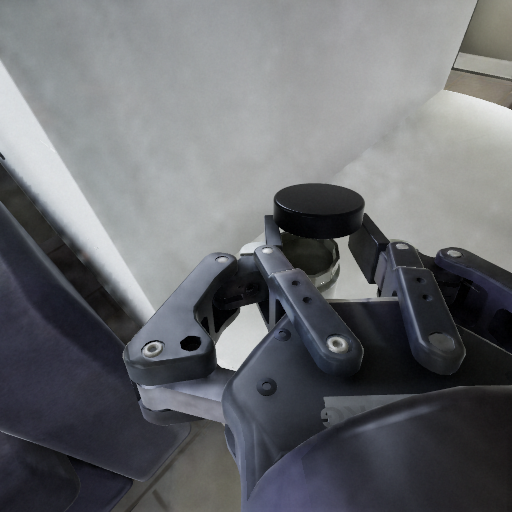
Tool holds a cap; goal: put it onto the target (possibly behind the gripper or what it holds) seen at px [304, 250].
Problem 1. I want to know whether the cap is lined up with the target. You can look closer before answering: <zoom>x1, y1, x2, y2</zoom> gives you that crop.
<zoom>240, 150, 420, 330</zoom>
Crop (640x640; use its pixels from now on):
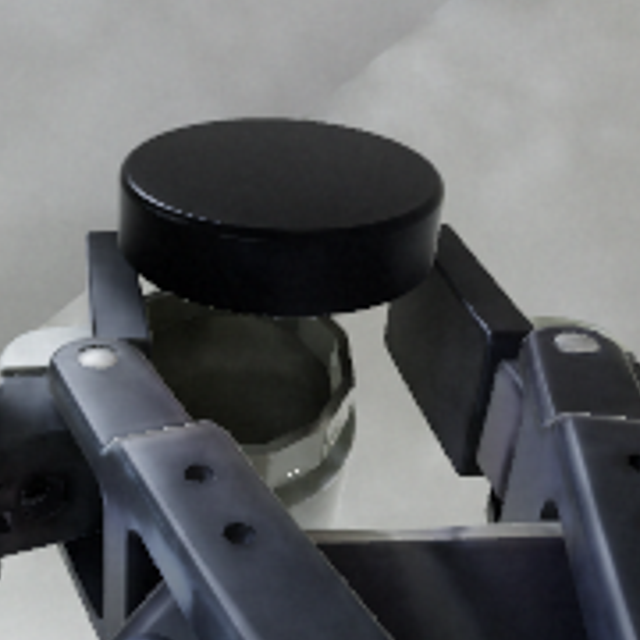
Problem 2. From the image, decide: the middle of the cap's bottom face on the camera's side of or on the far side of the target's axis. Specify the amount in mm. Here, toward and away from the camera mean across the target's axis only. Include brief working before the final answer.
Lower end at (272, 244), target at (230, 358)
Gap along the axis ≈ 21.3 mm
Pushed straight on, it lands at (261, 341)
Its miss has a component of 19.3 px away from the camera
Scale that way ≈ 4.63 px/mm
Offset = 19.3 / 4.63 = 4.2 mm
Answer: Far side, 4.2 mm
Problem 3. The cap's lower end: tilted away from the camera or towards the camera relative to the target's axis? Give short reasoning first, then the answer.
Lower end at (272, 244)
10 mm back along its center line: (278, 180)
If it were straight, that would be at (278, 192)
The difference has a component of 14.3 px away from the camera
At about 4.61 px/mm, that's 14.3 / 4.61 = 3.1 mm
Its rear end leans asin(3.1 / 10) = 18° that way, so its lower end points towards the camera
Answer: Towards
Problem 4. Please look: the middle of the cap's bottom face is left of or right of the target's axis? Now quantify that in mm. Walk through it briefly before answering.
Lower end at (272, 244), target at (230, 358)
Gap along the axis ≈ 21.3 mm
Pushed straight on, it lands at (261, 341)
Its miss has a component of 29.3 px right
Scale that way ≈ 6.3 px/mm
Offset = 29.3 / 6.3 = 4.7 mm
Answer: Right, 4.7 mm
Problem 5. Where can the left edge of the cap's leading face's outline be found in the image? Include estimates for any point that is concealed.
(119, 235)
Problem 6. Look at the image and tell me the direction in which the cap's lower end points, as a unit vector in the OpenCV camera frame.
[0.02, 0.85, 0.53]
